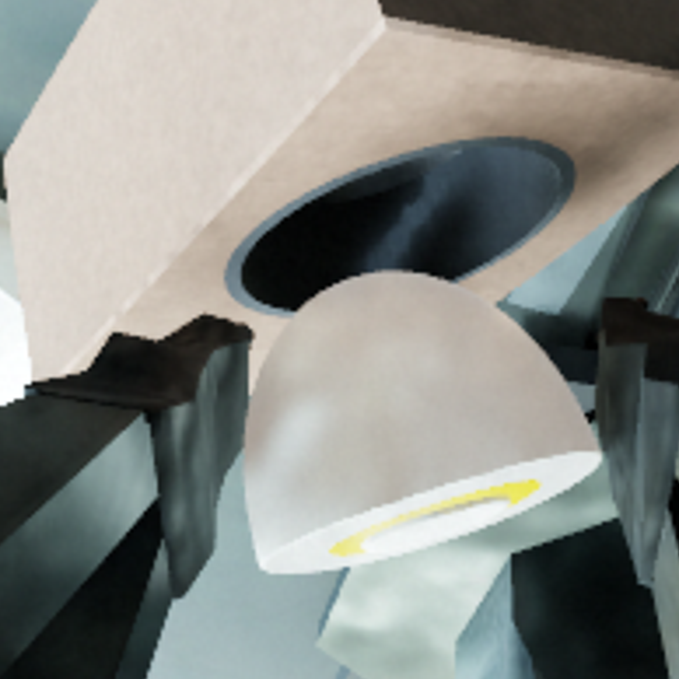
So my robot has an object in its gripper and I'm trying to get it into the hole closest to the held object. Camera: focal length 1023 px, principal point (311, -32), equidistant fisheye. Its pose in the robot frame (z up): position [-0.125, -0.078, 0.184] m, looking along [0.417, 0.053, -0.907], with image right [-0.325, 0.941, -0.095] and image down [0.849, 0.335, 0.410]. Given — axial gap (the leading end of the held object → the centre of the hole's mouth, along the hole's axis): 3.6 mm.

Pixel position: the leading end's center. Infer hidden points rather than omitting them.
(355, 286)
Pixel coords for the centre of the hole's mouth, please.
(404, 239)
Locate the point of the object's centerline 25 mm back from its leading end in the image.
(422, 488)
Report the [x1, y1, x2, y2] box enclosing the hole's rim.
[240, 147, 561, 312]
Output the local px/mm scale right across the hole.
8.6
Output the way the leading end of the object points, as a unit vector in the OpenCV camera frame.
[-0.26, -0.72, 0.64]
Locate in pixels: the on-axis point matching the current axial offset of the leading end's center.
(414, 266)
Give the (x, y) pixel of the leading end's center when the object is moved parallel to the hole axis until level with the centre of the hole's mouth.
(347, 259)
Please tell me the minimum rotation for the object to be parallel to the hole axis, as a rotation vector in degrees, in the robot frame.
[-1, 1, -1]
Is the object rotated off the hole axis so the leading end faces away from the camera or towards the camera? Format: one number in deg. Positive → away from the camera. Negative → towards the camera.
2
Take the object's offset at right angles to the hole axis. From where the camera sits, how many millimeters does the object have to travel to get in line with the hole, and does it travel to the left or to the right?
7 mm, to the right
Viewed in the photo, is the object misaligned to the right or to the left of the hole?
Left
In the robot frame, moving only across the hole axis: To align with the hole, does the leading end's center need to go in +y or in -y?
+y
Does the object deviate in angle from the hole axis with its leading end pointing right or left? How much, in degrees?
0°
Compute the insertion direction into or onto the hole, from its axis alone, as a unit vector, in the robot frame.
[-0.28, -0.46, -0.84]
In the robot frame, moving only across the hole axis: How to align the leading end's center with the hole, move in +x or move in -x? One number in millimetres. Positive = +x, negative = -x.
-4
